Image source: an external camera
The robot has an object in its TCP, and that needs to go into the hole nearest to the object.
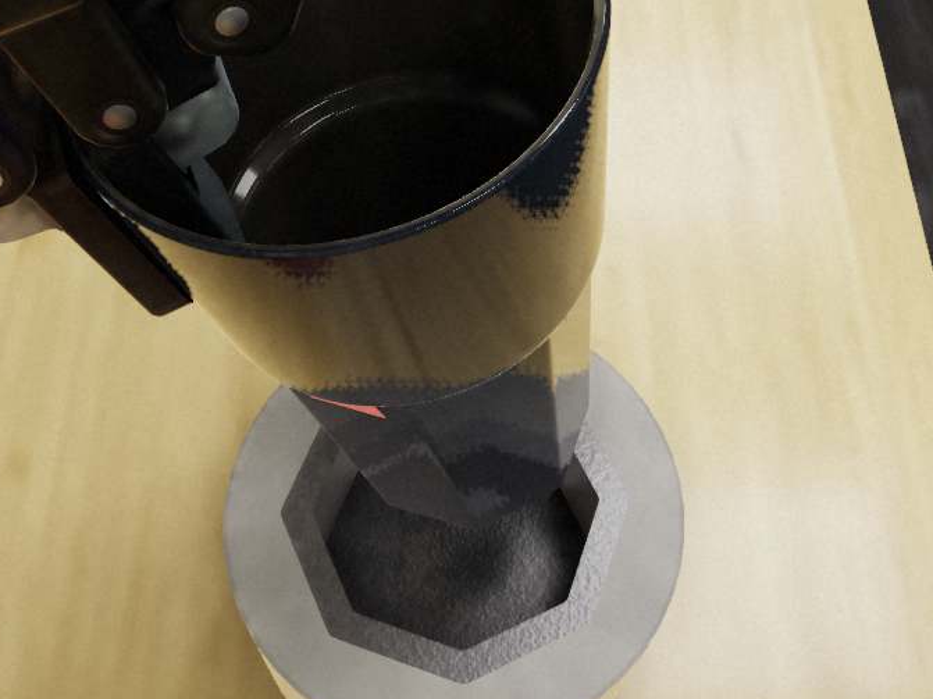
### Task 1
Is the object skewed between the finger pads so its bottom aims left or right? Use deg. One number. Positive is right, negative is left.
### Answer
-6

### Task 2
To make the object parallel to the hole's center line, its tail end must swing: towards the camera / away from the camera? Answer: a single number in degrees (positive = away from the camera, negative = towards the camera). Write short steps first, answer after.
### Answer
Bottom at [471, 418]
50 mm back along its center line: [432, 310]
If it were straight, that would be at [477, 310]
The difference has a component of 0.1 px towards the camera
At about 4.45 px/mm, that's 0.1 / 4.45 = 0.0 mm
Its tail end leans asin(0.0 / 50) = 0° that way
Answer: 0

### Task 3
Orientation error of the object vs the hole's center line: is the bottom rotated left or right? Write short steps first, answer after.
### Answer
Bottom at [471, 418]
50 mm back along its center line: [432, 310]
If it were straight, that would be at [477, 310]
The difference has a component of 44.3 px left
At about 5.14 px/mm, that's 44.3 / 5.14 = 8.6 mm
Its tail end leans asin(8.6 / 50) = 10° that way, so its bottom points right
Answer: right

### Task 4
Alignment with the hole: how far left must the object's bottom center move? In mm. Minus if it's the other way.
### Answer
2.4

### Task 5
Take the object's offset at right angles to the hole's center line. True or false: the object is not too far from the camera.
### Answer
False
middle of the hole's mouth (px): [457, 505]
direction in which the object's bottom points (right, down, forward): [0.11, 0.51, 0.85]
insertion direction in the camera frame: [-0.07, 0.51, 0.86]
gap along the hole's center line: 5.3 mm
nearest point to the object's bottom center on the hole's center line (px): [457, 496]
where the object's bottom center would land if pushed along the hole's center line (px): [471, 427]
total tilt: 10°
